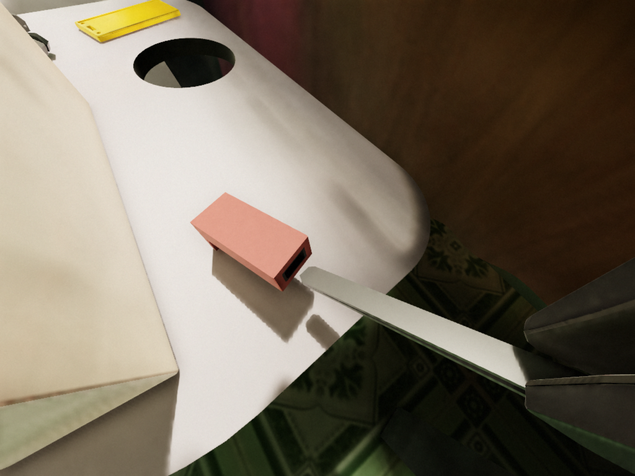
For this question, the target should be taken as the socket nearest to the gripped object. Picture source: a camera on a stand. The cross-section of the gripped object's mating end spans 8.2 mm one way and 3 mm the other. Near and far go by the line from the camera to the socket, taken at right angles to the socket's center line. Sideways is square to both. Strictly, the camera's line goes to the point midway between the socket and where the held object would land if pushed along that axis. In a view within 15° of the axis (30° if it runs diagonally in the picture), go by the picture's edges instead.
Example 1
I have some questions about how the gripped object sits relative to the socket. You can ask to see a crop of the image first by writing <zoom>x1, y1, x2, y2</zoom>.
<zoom>270, 210, 390, 330</zoom>
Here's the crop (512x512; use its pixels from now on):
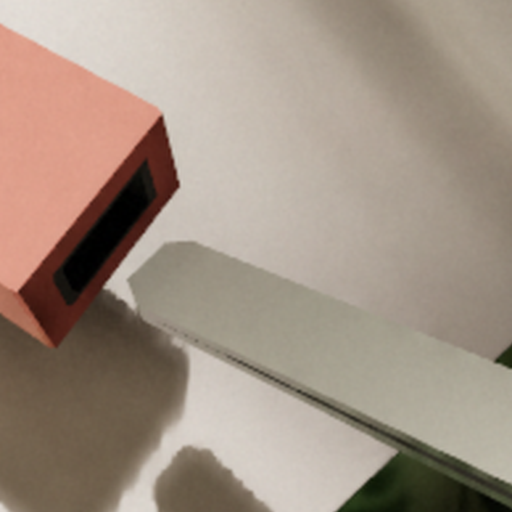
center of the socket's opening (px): [107, 233]
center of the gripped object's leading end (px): [146, 269]
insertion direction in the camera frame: [-0.82, -0.43, 0.38]
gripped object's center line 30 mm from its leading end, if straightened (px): [451, 458]
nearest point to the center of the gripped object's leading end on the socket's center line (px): [137, 251]
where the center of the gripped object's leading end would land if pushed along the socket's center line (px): [117, 251]
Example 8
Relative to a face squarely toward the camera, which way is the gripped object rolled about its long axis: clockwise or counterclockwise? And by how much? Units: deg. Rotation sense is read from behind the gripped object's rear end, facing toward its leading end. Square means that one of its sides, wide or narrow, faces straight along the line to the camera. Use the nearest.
clockwise, 28°
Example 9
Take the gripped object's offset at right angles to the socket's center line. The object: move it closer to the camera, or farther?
Closer
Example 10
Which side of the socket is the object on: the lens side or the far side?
the far side
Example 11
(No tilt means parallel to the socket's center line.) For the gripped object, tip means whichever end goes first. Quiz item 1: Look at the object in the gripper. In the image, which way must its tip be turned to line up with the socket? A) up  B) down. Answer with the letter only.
A
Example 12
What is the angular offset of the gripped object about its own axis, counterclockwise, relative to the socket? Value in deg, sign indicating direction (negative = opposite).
-9
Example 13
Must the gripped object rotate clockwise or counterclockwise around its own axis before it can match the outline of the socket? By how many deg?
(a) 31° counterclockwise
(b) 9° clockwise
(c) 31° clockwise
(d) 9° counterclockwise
d
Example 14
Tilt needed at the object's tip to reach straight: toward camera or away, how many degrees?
Toward, 16°
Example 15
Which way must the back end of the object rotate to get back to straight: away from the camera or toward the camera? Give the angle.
Away from the camera, 16°
